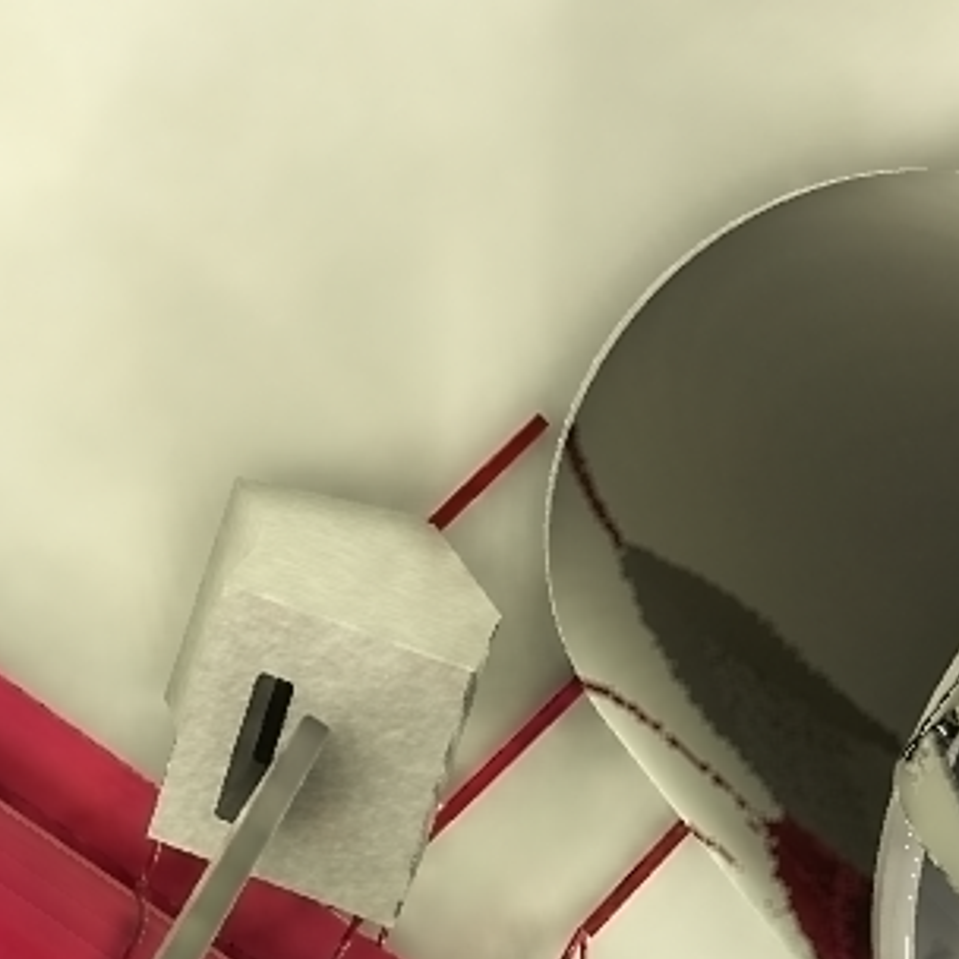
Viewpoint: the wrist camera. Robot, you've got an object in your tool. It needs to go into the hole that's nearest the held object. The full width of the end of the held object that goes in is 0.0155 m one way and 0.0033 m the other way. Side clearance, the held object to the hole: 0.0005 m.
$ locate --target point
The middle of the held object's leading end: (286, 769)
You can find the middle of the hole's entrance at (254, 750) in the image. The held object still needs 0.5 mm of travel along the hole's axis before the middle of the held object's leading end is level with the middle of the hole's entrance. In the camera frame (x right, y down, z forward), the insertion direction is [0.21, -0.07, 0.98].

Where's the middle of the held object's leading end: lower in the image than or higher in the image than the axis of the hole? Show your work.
Leading end at (286, 769), hole at (254, 750)
Gap along the axis ≈ 0.5 mm
Pushed straight in, it lands at (287, 768)
Its miss has a component of 16.0 px down in the image
Scale that way ≈ 9.47 px/mm
Offset = 16.0 / 9.47 = 1.7 mm
Answer: lower
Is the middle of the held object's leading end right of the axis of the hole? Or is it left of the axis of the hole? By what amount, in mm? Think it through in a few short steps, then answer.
Leading end at (286, 769), hole at (254, 750)
Gap along the axis ≈ 0.5 mm
Pushed straight in, it lands at (287, 768)
Its miss has a component of 33.2 px right
Scale that way ≈ 9.49 px/mm
Offset = 33.2 / 9.49 = 3.5 mm
Answer: right, 3.5 mm
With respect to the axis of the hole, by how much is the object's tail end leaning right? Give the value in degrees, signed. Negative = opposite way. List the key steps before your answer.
Leading end at (286, 769)
50 mm back along its center line: (191, 933)
If it were straight, that would be at (184, 934)
The difference has a component of 6.9 px right
At about 11.4 px/mm, that's 6.9 / 11.4 = 0.6 mm
Its tail end leans asin(0.6 / 50) = 1° that way, so its leading end points left
Answer: 1
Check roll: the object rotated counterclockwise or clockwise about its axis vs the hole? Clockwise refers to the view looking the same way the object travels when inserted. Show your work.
Across its leading end, its midline runs from (273, 761) to (299, 778)
Matched to the hole, that would run from (271, 764) to (301, 775)
So it's rolled about 15° clockwise
Answer: clockwise
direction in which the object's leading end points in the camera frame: [0.20, -0.06, 0.98]
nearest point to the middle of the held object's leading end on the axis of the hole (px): (253, 751)
